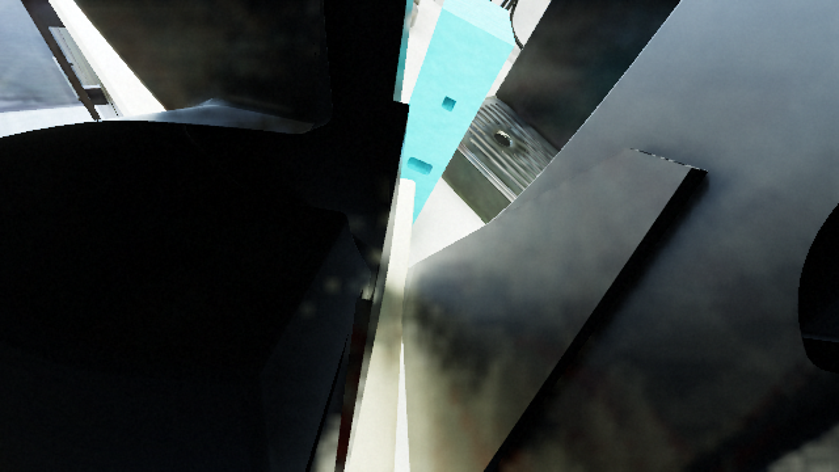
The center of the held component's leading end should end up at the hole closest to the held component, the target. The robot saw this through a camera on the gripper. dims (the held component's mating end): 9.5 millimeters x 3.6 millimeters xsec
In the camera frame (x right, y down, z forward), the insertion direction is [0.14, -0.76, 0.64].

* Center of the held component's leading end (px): (406, 180)
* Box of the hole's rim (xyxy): [406, 156, 432, 175]
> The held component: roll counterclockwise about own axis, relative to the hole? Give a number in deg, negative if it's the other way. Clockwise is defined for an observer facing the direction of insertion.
10
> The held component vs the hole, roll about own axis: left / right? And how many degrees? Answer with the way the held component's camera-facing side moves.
10° left
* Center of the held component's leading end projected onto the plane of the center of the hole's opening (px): (410, 165)
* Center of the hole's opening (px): (419, 166)
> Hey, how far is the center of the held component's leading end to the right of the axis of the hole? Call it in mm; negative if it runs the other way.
-4.6
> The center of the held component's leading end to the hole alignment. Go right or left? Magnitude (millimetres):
4.6 mm right
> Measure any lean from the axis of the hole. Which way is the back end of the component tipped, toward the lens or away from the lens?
Away from the lens
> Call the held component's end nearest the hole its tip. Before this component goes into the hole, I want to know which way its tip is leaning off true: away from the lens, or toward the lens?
Toward the lens
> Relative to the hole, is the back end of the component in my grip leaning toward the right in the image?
Yes
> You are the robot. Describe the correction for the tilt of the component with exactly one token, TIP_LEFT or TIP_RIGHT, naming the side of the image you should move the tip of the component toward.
TIP_RIGHT
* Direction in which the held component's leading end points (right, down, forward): [0.05, -0.80, 0.60]
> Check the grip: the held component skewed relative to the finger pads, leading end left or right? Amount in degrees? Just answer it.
0°
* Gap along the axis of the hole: 12.9 mm
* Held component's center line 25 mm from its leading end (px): (401, 219)
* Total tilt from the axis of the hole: 6°
